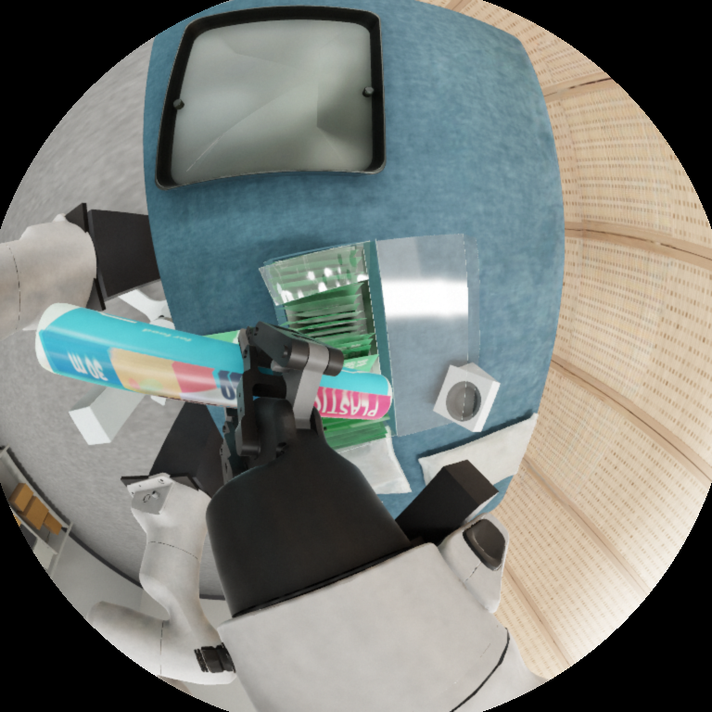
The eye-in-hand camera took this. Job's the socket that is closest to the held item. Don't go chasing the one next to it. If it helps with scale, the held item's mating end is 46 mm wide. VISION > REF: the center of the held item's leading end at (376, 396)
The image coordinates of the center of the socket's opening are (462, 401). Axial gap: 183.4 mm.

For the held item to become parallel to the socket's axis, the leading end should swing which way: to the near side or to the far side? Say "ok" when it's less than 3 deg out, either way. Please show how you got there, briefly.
If it were straight, the held item would be seen about 46° from end-on
It's seen about 46° from end-on
Its rear end leans 46 - 46 = 0°
=> ok

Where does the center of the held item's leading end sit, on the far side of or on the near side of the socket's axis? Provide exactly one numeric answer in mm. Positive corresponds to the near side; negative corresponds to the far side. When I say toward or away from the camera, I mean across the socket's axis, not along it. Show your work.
Leading end at (376, 396), socket at (462, 401)
Gap along the axis ≈ 183.4 mm
Pushed straight in, it lands at (461, 407)
Its miss has a component of 0.2 px to the far side
Scale that way ≈ 0.56 px/mm
Offset = 0.2 / 0.56 = 0.4 mm
=> -0.4

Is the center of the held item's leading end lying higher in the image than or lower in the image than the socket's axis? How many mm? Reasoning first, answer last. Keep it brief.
Leading end at (376, 396), socket at (462, 401)
Gap along the axis ≈ 183.4 mm
Pushed straight in, it lands at (461, 407)
Its miss has a component of 6.3 px toward the bottom of the picture
Scale that way ≈ 0.65 px/mm
Offset = 6.3 / 0.65 = 9.7 mm
=> Lower, 9.7 mm

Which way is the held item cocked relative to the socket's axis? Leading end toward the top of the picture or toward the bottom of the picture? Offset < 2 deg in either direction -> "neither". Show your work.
Leading end at (376, 396)
50 mm back along its center line: (336, 391)
If it were straight, that would be at (336, 390)
The difference has a component of 0.8 px toward the bottom of the picture
At about 1.13 px/mm, that's 0.8 / 1.13 = 0.7 mm
Its rear end leans asin(0.7 / 50) = 1° that way, so its leading end points toward the top of the picture
=> neither
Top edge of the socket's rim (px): (465, 384)
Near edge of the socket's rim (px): (477, 402)
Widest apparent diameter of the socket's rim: 33 px
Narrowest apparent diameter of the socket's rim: 28 px
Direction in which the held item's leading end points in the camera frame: [0.77, 0.19, 0.61]
